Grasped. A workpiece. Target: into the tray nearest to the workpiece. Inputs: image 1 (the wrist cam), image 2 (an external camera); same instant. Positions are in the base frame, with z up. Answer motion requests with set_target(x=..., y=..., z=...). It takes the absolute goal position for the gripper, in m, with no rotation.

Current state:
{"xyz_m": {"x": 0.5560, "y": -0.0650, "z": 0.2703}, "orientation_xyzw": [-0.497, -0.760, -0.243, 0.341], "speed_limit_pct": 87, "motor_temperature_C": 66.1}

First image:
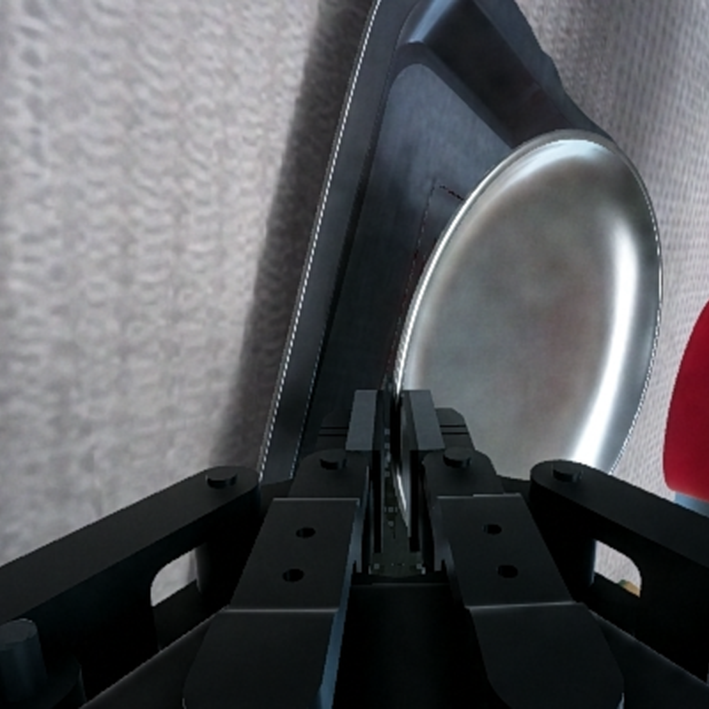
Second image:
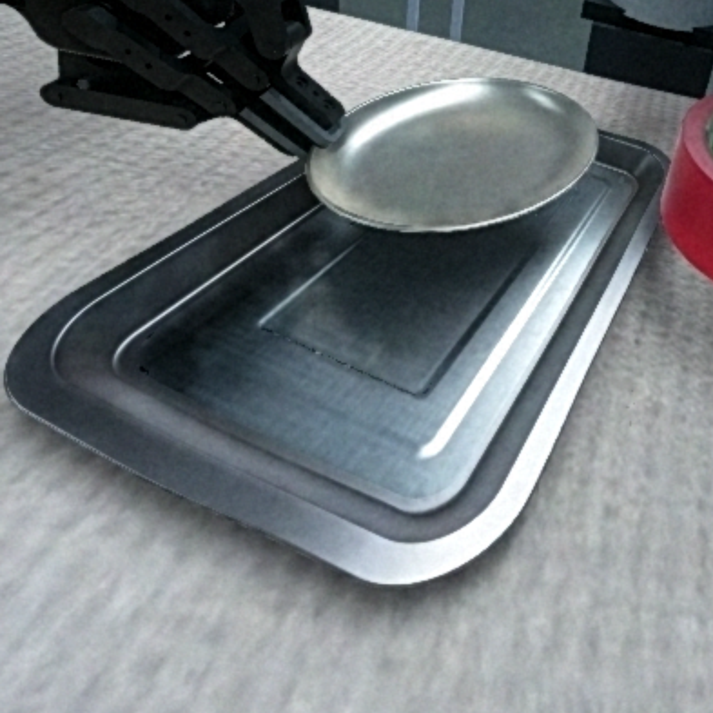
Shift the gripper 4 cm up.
set_target(x=0.5560, y=-0.0650, z=0.3103)
